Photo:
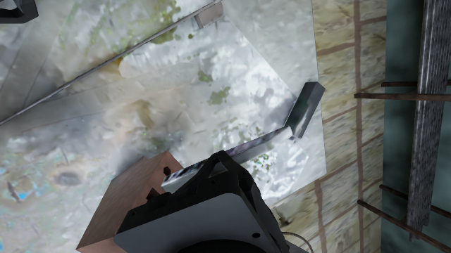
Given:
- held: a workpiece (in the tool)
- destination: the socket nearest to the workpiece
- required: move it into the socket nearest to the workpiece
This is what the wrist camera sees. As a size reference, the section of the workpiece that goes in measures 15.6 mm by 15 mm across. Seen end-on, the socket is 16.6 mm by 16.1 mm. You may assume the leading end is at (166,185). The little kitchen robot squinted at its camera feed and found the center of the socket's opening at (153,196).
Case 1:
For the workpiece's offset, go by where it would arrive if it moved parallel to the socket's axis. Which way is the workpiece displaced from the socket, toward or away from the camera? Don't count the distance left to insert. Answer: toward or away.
toward

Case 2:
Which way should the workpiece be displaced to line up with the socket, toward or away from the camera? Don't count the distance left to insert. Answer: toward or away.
away

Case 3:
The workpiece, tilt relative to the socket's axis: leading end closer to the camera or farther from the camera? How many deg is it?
closer, 8°

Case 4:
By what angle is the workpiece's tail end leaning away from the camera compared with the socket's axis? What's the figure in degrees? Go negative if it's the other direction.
+8

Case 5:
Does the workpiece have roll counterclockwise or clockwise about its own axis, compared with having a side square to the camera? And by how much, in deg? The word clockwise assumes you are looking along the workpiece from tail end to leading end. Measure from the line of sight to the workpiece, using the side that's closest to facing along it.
counterclockwise, 34°

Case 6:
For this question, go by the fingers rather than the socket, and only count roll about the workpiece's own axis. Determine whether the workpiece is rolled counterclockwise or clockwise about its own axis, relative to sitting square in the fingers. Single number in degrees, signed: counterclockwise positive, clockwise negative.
0

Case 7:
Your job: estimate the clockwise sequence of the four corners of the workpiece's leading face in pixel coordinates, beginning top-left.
(164,176), (171,184), (168,195), (160,186)

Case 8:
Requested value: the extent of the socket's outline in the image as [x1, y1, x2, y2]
[145, 187, 160, 206]

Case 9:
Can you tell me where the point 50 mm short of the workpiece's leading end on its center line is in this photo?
(204,169)

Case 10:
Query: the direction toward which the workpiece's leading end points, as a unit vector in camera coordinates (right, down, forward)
[-0.89, 0.42, 0.19]

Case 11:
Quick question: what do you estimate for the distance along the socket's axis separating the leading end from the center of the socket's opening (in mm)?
32 mm

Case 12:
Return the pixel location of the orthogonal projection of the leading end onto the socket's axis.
(173,188)

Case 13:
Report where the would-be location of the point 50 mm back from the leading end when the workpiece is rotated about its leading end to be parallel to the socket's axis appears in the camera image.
(202,170)

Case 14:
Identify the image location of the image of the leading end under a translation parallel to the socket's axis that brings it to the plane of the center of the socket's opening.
(146,194)
